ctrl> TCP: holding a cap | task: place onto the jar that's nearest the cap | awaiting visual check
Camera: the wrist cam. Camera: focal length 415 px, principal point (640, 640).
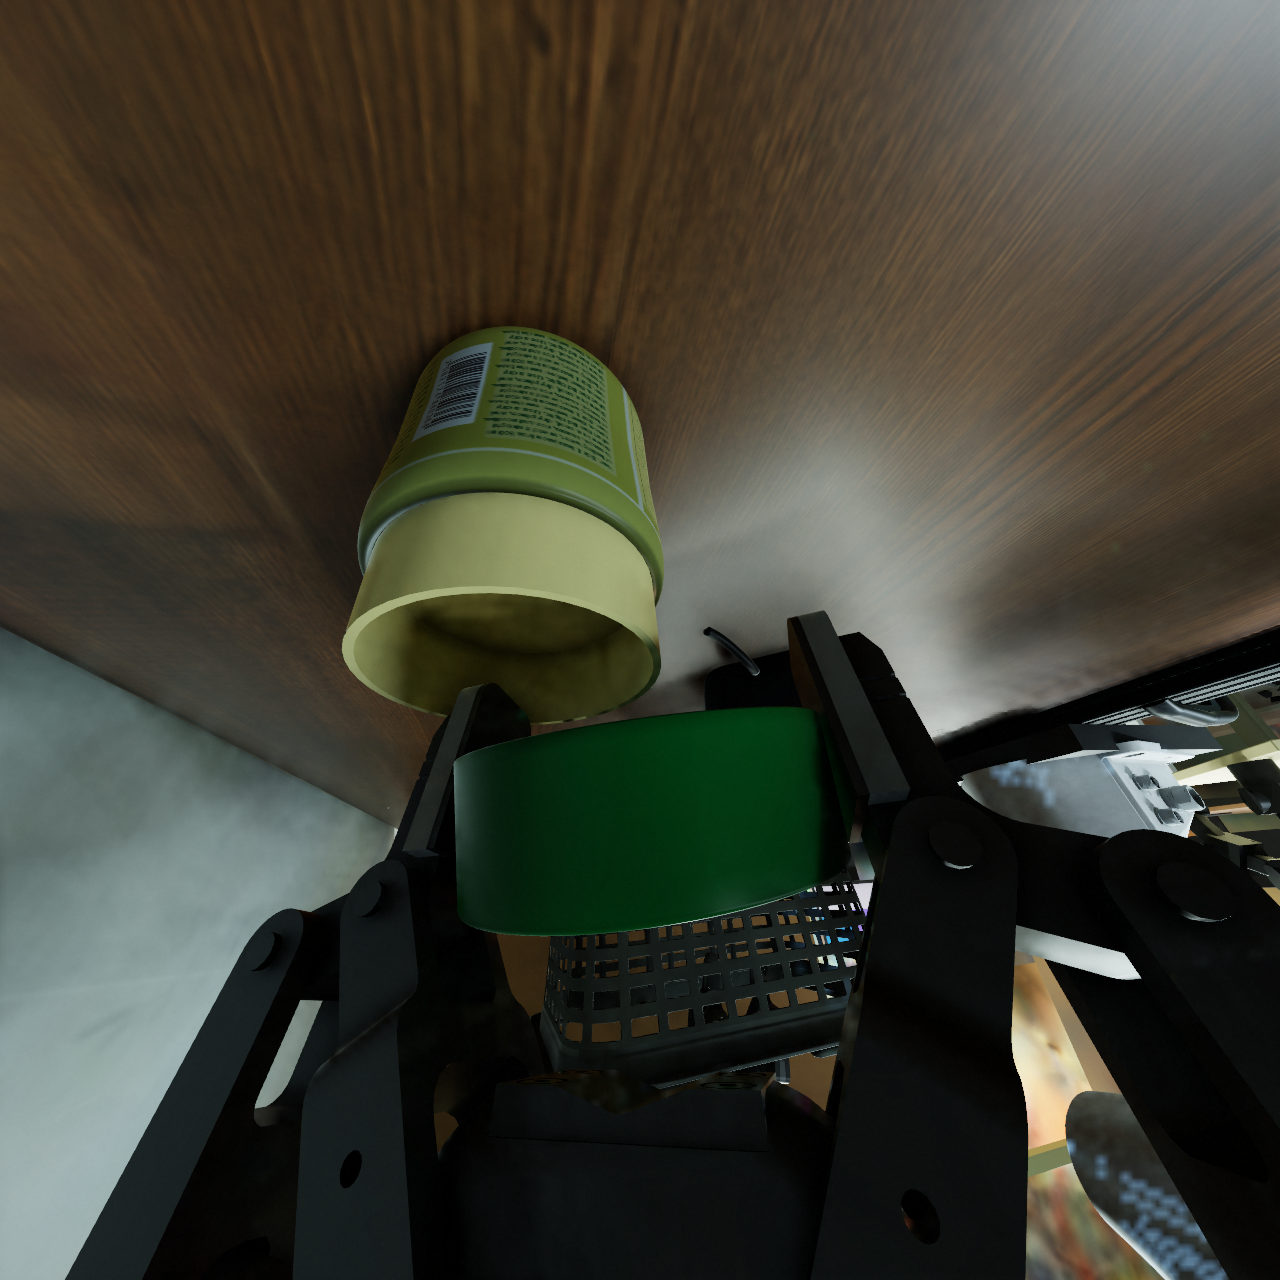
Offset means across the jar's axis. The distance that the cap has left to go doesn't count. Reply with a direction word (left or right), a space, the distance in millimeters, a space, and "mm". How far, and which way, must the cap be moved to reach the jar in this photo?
left 25.2 mm
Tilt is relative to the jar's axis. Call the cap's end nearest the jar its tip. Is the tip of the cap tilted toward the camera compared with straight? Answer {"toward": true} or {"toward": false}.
{"toward": true}
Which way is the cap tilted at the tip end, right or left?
Left
